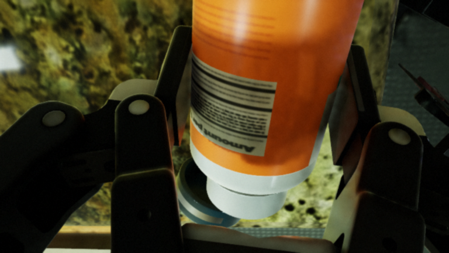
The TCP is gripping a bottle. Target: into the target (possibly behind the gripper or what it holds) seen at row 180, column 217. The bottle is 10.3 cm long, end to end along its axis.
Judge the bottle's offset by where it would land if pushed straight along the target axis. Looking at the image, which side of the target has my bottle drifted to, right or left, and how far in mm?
Right, 13.6 mm

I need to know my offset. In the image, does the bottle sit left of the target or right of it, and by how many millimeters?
Right of it, 13.6 mm

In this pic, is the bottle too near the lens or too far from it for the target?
Too near

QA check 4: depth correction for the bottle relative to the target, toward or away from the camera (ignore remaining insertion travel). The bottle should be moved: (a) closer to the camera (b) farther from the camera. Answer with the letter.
b

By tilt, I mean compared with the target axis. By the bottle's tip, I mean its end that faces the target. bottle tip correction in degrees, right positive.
-15
